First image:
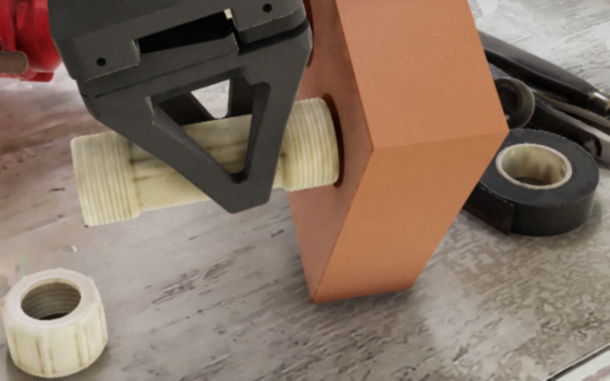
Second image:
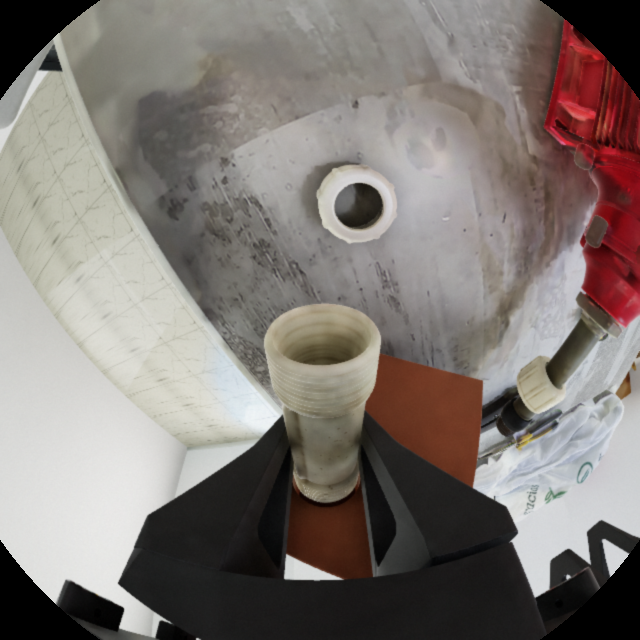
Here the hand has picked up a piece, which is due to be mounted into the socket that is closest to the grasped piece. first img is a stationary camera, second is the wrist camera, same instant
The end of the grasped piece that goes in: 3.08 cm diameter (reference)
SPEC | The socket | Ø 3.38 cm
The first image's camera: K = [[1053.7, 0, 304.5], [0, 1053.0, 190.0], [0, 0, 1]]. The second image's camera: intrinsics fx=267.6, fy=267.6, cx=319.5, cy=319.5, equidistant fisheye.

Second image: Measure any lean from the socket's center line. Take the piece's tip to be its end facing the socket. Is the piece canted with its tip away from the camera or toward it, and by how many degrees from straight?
Tip toward the camera, 3°

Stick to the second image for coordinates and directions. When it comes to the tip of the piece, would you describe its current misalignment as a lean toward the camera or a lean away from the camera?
Toward
